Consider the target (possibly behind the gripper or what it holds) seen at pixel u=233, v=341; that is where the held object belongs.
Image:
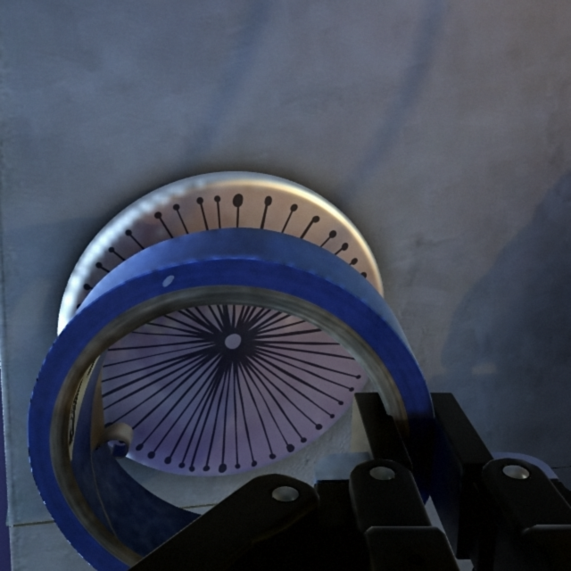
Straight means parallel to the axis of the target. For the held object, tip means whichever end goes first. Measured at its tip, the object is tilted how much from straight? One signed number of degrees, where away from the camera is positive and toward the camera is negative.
+8°

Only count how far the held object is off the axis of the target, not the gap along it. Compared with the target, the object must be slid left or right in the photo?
Right

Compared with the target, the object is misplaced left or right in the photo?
Left

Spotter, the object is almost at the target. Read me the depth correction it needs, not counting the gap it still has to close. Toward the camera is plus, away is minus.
-2.3 mm

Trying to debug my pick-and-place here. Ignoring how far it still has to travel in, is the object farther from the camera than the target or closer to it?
Closer

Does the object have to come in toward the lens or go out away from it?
out

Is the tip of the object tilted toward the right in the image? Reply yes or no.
yes

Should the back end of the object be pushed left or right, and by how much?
Right, 13°
